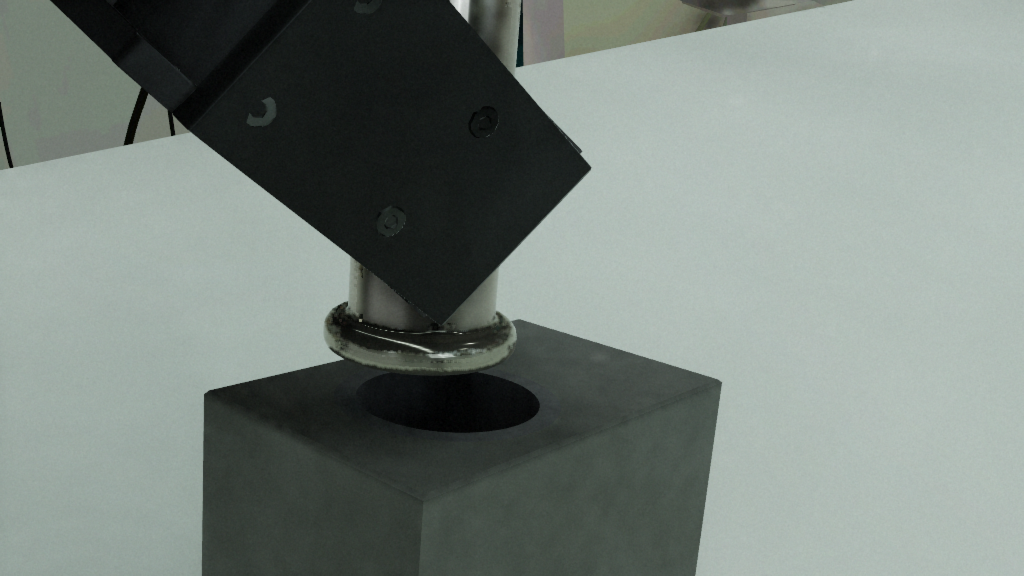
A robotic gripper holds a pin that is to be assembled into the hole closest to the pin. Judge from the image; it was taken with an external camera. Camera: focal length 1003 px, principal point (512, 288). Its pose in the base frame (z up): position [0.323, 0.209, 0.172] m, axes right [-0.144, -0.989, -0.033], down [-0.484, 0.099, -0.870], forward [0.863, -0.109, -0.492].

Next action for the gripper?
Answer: Move the pin 4.5 mm right and 9.2 mm farther from the camera. Then push it straight in.
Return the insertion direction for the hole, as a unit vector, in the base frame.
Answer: [-0.26, 0.15, -0.95]
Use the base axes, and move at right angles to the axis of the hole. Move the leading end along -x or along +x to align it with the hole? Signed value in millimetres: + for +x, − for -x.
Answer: 8.4
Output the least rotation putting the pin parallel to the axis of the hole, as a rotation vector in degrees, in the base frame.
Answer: [0, 0, 0]
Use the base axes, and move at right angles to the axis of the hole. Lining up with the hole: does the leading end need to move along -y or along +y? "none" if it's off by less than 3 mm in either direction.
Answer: -y
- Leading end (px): (419, 348)
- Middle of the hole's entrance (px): (448, 397)
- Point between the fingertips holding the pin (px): (474, 206)
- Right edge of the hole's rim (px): (539, 403)
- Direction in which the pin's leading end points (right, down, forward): [-0.08, 0.97, 0.23]
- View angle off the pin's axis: 73 degrees
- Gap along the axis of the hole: 10.2 mm
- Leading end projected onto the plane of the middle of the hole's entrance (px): (415, 418)
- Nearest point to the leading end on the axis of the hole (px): (453, 331)
